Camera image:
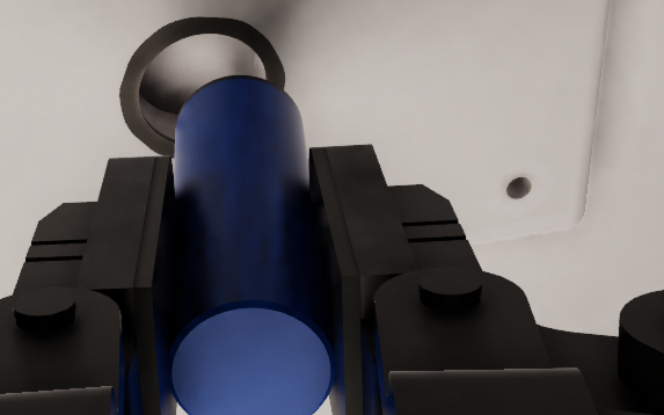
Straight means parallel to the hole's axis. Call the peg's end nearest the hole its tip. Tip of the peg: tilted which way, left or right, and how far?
8° to the right

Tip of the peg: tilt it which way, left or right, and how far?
8° to the left

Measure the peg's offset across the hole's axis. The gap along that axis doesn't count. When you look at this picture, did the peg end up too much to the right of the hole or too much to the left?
right

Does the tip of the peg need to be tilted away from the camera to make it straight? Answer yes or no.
no
